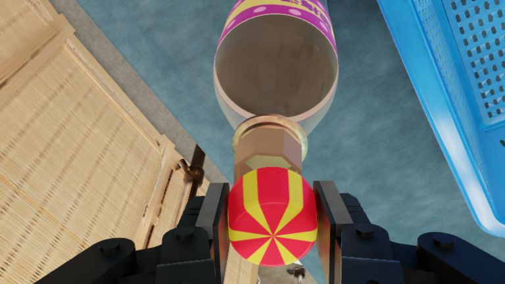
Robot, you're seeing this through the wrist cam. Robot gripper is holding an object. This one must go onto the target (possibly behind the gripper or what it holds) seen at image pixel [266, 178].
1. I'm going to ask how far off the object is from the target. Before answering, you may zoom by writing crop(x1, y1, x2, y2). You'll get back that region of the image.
crop(190, 120, 350, 280)
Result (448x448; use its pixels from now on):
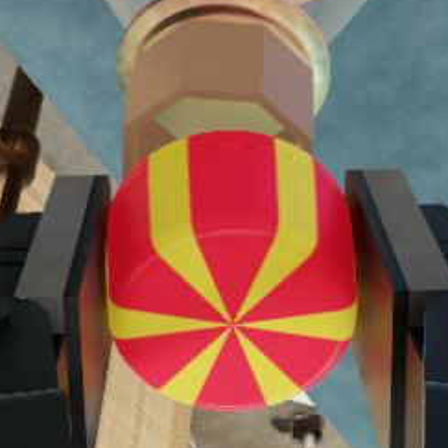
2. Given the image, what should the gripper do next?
Swing the object's back end 4° left and 10° to the far side, pivoting on its leading end. Shift the object 2.3 mm left and 7.3 mm to the near side. Then slide it straight on.
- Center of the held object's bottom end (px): [228, 232]
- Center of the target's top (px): [215, 163]
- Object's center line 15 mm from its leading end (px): [231, 308]
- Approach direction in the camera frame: [0.08, -0.61, 0.78]
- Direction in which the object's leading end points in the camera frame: [0.01, -0.47, 0.88]
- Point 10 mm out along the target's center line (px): [211, 218]
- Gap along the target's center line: 5.1 mm
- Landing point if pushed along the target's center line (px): [230, 204]
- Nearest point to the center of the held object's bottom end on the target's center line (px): [213, 190]
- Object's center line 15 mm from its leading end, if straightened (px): [222, 323]
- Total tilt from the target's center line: 11°
